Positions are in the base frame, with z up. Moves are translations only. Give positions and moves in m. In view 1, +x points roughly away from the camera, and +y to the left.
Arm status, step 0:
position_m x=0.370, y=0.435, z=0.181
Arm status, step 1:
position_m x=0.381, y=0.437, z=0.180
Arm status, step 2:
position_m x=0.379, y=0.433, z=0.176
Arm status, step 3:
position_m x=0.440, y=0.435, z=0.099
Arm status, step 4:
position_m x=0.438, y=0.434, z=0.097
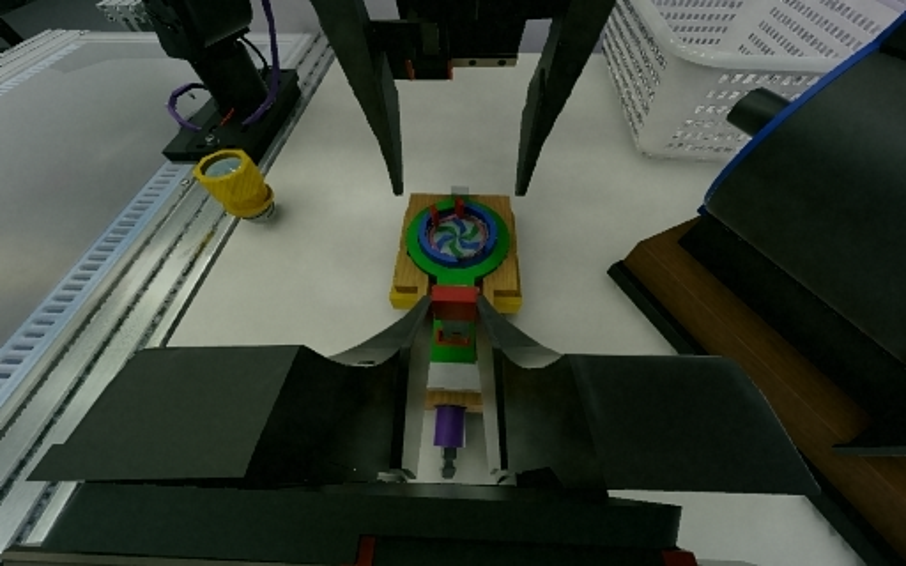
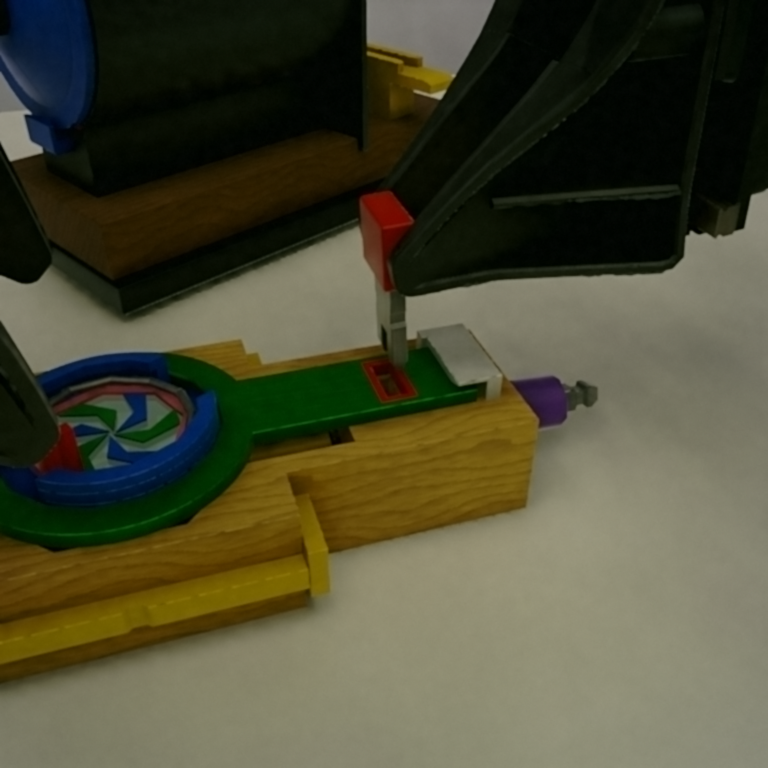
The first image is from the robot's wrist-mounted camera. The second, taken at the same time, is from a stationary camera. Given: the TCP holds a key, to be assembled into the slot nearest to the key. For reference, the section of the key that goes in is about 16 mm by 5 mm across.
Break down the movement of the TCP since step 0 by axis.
x=0.068, y=-0.001, z=-0.084

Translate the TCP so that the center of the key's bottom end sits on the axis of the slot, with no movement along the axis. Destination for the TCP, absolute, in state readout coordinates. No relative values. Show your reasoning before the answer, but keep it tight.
Now at x=0.438, y=0.434, z=0.097
Move by x=0.002, y=0.002, z=0.000
x: 0.438 + 0.002 = 0.440
y: 0.434 + 0.002 = 0.436
z: 0.097 + 0.000 = 0.097
Final answer: x=0.440, y=0.436, z=0.097
